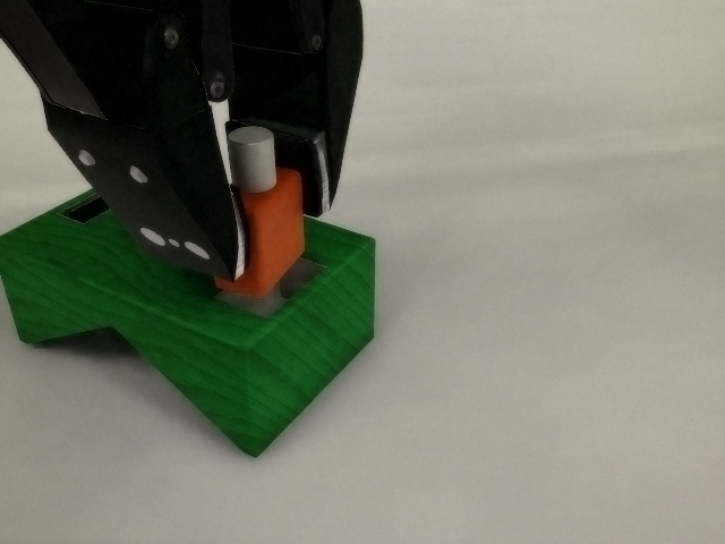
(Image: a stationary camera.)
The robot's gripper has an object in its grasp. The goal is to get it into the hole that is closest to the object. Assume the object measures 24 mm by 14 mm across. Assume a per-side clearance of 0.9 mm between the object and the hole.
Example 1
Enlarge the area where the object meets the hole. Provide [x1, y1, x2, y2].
[60, 100, 390, 430]
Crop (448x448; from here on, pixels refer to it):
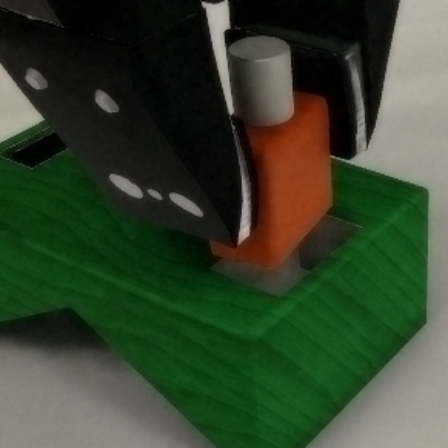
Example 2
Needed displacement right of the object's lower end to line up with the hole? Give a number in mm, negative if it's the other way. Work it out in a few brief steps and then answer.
Bottom at x=273, y=233, hole at x=288, y=243
Gap along the axis ≈ 4.1 mm
Pushed straight in, it lands at x=275, y=252
Its miss has a component of 13.4 px left
Scale that way ≈ 5.51 px/mm
Offset = 13.4 / 5.51 = 2.4 mm
Answer: 2.4
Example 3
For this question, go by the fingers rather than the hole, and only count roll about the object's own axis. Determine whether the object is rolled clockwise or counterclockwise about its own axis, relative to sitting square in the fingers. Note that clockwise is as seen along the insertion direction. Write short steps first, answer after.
Across its bottom, its midline runs from x=242, y=226 to x=306, y=241
Square in the fingers, that would run from x=245, y=223 to x=302, y=244
So it's rolled about 10° counterclockwise
Answer: counterclockwise
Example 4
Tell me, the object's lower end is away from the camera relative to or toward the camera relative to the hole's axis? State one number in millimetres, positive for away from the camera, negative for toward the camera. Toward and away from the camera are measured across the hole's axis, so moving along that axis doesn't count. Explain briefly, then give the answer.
Bottom at x=273, y=233, hole at x=288, y=243
Gap along the axis ≈ 4.1 mm
Pushed straight in, it lands at x=275, y=252
Its miss has a component of 7.8 px toward the camera
Scale that way ≈ 3.07 px/mm
Offset = 7.8 / 3.07 = 2.5 mm
Answer: -2.5
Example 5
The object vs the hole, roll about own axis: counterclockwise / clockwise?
counterclockwise
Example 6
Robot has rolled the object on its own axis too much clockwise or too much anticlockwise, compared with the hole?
anticlockwise
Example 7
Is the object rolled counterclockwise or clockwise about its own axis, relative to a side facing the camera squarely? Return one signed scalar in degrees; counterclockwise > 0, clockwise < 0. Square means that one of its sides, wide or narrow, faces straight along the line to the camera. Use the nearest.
-30
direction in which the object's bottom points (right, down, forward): [0.00, 0.84, 0.55]
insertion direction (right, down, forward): [-0.01, 0.83, 0.55]
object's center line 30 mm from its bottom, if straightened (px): x=261, y=82
